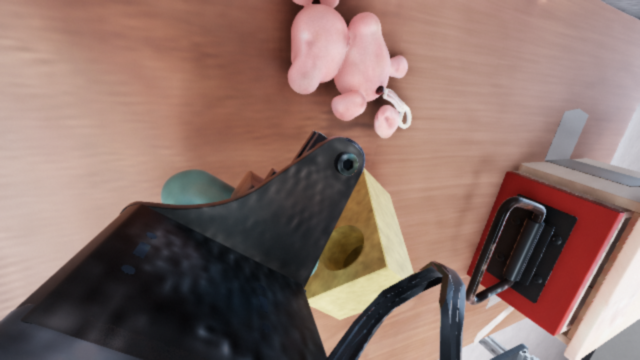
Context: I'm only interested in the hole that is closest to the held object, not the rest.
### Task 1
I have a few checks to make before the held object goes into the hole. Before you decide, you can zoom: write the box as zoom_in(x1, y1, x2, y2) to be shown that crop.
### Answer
zoom_in(80, 40, 400, 360)
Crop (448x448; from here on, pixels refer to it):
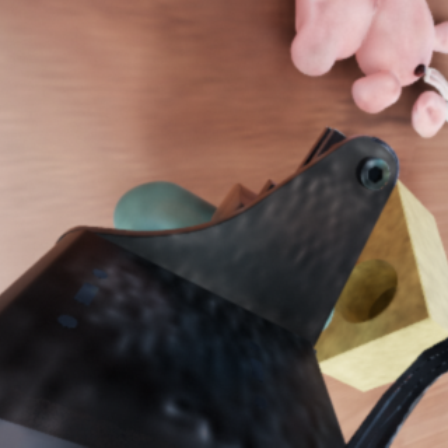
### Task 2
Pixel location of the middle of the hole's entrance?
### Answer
[364, 290]
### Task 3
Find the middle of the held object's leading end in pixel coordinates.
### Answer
[327, 320]
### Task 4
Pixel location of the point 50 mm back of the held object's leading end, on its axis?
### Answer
[199, 243]
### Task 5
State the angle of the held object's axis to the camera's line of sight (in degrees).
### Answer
67.0°
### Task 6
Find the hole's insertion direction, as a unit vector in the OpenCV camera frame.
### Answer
[0.61, 0.54, 0.58]
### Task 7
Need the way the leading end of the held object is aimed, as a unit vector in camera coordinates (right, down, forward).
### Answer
[0.79, 0.56, 0.26]
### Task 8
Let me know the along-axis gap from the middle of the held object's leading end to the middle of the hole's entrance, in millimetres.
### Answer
8.7 mm
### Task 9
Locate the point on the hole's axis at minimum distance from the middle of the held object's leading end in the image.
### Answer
[349, 279]
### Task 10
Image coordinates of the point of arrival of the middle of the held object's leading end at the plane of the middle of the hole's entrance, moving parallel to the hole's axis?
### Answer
[343, 329]
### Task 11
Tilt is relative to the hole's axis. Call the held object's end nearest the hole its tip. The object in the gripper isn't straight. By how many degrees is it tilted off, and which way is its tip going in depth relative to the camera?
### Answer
21.1°, tip toward the camera
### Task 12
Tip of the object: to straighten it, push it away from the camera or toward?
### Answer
Away
